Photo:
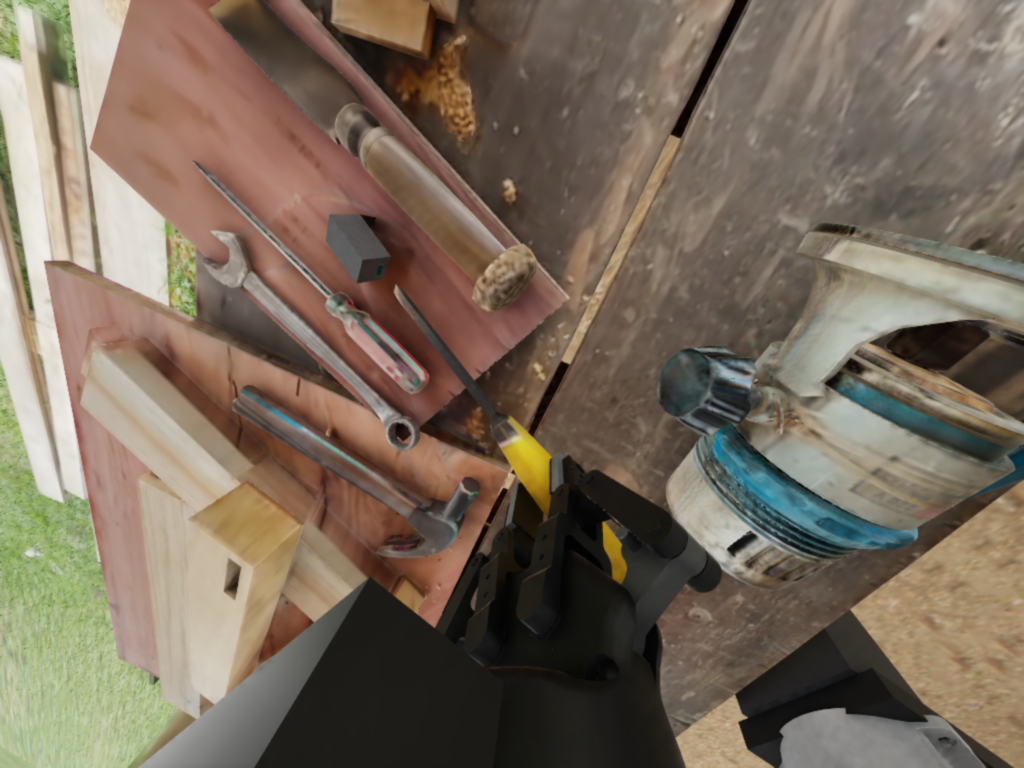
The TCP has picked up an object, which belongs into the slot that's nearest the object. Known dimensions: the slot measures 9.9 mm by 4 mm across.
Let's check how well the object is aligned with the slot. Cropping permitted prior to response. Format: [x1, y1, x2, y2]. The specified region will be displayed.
[340, 240, 440, 340]
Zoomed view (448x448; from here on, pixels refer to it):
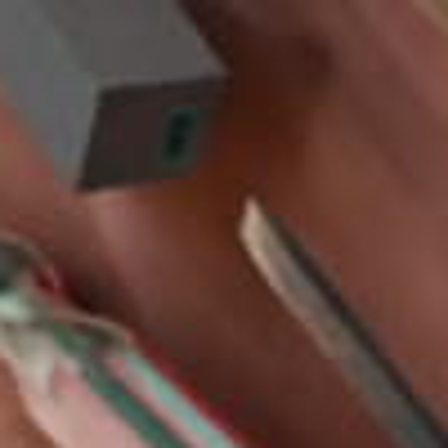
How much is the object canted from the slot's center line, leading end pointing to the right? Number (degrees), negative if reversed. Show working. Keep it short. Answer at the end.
Leading end at (247, 215)
30 mm back along its center line: (364, 365)
If it were straight, that would be at (359, 368)
The difference has a component of 5.8 px to the right
At about 6.77 px/mm, that's 5.8 / 6.77 = 0.9 mm
Its tail end leans asin(0.9 / 30) = 2° that way, so its leading end points to the left
Answer: -2
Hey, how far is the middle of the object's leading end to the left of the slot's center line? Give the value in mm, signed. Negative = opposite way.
-1.7
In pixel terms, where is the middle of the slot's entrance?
(175, 137)
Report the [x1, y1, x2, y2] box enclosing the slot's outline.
[156, 111, 195, 163]
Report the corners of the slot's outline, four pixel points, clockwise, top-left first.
(171, 114), (195, 111), (180, 159), (156, 163)
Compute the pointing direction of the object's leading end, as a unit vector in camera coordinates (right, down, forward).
[-0.62, -0.78, 0.10]
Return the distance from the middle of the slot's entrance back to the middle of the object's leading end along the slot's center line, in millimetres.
15.6 mm
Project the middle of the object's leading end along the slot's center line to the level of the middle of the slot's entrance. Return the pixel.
(189, 137)
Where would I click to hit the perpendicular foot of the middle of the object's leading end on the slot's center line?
(233, 216)
